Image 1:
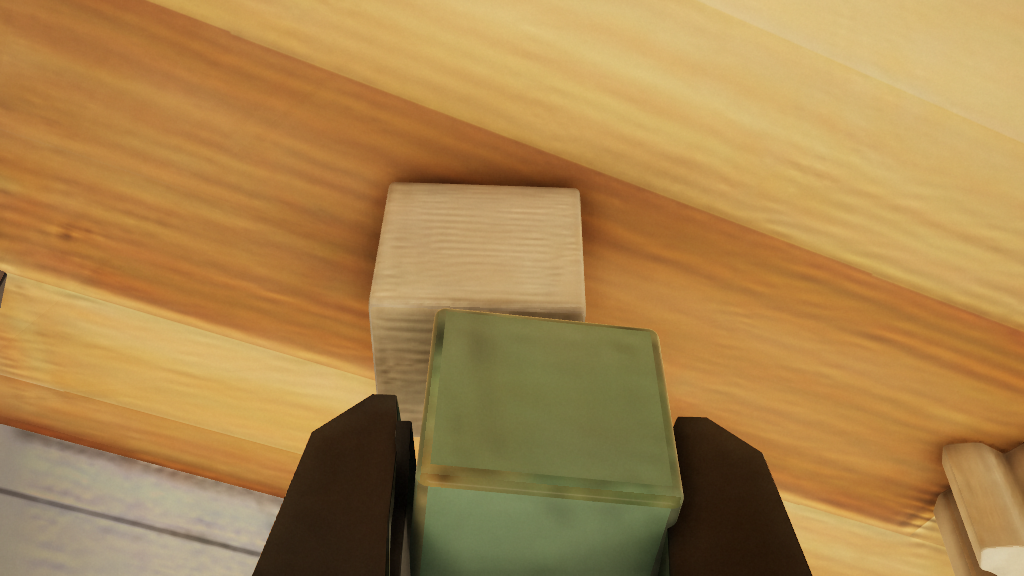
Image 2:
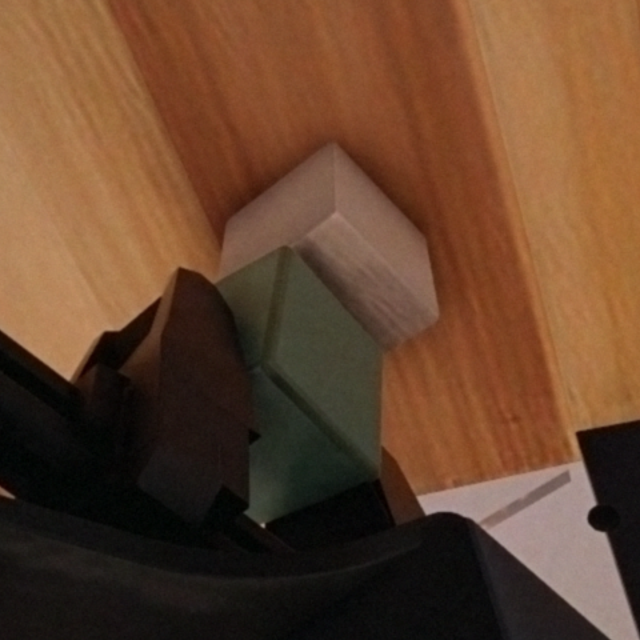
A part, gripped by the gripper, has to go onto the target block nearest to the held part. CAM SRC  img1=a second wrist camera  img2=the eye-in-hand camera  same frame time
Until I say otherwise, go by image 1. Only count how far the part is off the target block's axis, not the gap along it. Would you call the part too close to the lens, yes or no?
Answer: Yes

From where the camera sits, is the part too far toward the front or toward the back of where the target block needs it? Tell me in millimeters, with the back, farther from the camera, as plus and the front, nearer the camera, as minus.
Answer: -6 mm

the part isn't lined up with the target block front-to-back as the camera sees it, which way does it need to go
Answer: back, away from the camera

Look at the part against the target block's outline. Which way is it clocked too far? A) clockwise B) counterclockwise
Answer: A

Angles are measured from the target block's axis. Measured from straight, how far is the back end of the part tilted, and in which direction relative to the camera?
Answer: 6°, toward the camera

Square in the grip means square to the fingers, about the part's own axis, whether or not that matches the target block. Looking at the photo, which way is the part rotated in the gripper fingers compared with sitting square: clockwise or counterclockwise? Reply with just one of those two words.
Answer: clockwise

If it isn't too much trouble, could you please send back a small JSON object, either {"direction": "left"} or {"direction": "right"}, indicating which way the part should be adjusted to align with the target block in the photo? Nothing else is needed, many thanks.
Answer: {"direction": "left"}
